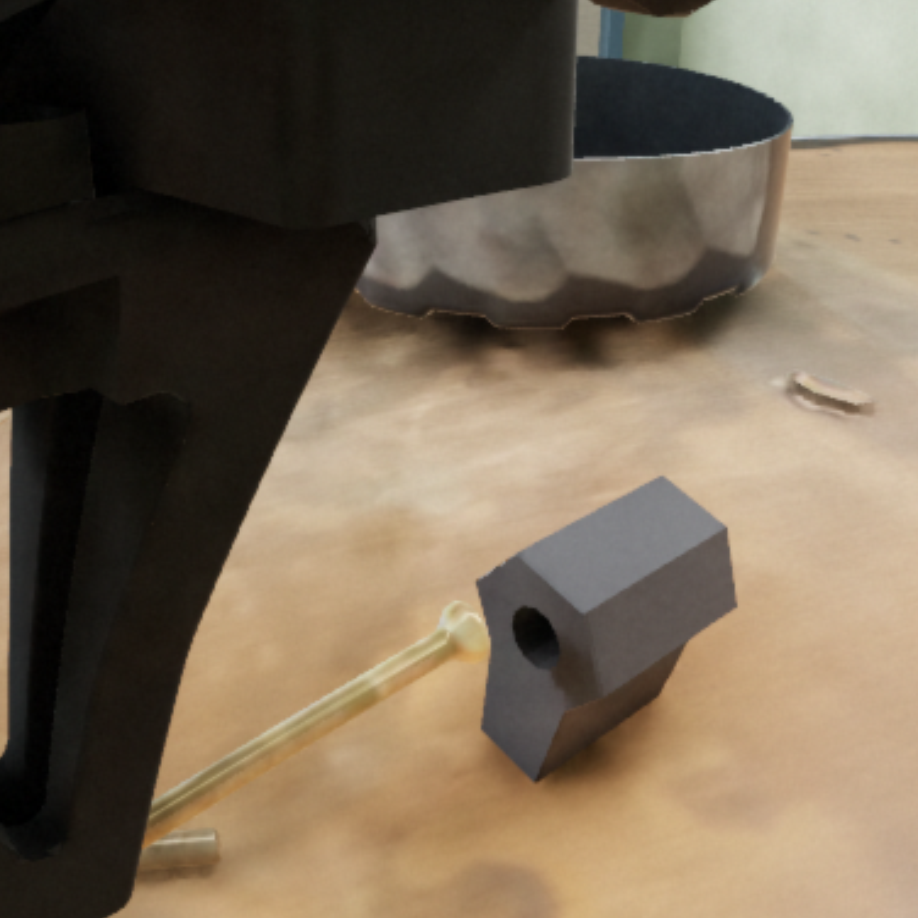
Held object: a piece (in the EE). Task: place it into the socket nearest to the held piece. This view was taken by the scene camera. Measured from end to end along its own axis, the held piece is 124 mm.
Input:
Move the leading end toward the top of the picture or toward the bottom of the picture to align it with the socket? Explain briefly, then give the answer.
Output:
Leading end at [472, 628], socket at [535, 638]
Gap along the axis ≈ 9.4 mm
Pushed straight in, it lands at [527, 596]
Its miss has a component of 40.2 px toward the top of the picture
Scale that way ≈ 7.67 px/mm
Offset = 40.2 / 7.67 = 5.2 mm
Final answer: down

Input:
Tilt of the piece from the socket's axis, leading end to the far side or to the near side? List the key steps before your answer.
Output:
Leading end at [472, 628]
30 mm back along its center line: [270, 749]
If it were straight, that would be at [272, 747]
The difference has a component of 3.4 px to the far side
At about 2.59 px/mm, that's 3.4 / 2.59 = 1.3 mm
Its rear end leans asin(1.3 / 30) = 2° that way, so its leading end points to the near side
Final answer: near side

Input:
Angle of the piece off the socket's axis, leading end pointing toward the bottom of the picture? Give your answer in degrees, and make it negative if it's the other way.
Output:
0

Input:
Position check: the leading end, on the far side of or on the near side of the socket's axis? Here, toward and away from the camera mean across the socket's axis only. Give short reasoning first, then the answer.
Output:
Leading end at [472, 628], socket at [535, 638]
Gap along the axis ≈ 9.4 mm
Pushed straight in, it lands at [527, 596]
Its miss has a component of 13.9 px to the near side
Scale that way ≈ 4.1 px/mm
Offset = 13.9 / 4.1 = 3.4 mm
Final answer: near side
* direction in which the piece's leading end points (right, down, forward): [0.71, -0.48, 0.51]
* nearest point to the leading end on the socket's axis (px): [482, 671]
